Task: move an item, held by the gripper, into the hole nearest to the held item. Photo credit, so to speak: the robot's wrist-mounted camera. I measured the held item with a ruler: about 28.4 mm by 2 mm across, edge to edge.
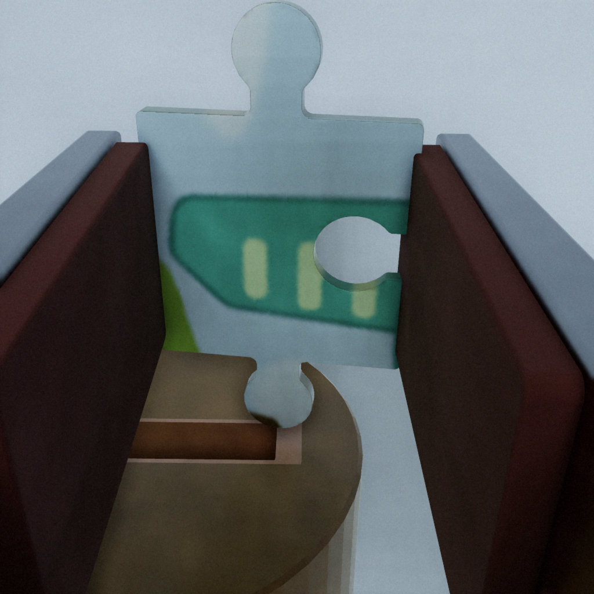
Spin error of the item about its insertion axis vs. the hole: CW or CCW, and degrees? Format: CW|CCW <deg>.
CW 7

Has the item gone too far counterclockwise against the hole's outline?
No

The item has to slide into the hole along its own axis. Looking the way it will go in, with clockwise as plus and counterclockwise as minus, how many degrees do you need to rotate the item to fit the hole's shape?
-7°

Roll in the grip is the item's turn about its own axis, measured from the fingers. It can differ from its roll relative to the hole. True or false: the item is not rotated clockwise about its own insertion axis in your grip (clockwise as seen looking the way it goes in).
False

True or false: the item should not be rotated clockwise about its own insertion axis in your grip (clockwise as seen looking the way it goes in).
True

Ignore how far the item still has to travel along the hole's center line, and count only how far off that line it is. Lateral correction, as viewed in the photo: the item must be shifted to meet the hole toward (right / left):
Left
